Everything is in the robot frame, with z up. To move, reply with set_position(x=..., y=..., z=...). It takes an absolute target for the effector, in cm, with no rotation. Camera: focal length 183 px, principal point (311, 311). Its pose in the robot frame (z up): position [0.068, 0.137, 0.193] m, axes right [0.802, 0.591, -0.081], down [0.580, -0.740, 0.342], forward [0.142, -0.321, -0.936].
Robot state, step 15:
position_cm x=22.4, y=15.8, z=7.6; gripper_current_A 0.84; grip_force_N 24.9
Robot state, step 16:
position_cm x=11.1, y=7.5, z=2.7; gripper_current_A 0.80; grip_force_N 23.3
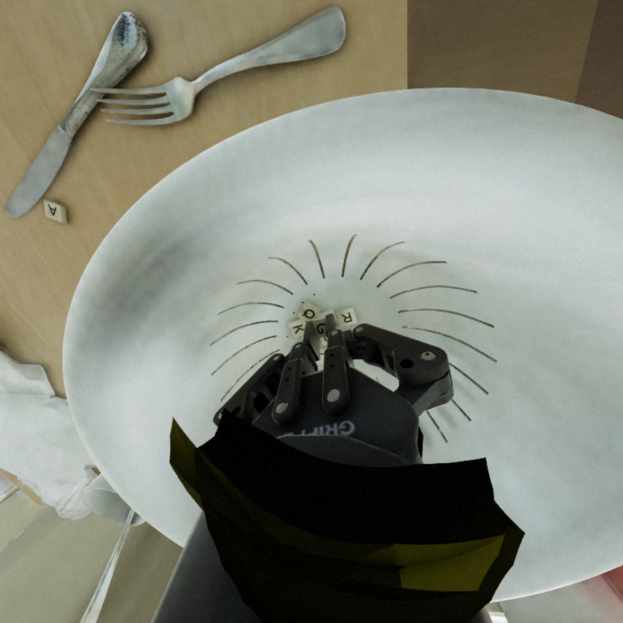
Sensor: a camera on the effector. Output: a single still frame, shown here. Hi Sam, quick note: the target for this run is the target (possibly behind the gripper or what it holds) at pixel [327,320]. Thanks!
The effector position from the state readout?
x=11.1, y=7.5, z=2.7
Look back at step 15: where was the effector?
x=22.4, y=15.8, z=7.6
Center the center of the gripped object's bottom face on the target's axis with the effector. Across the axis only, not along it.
set_position(x=11.6, y=7.7, z=2.7)
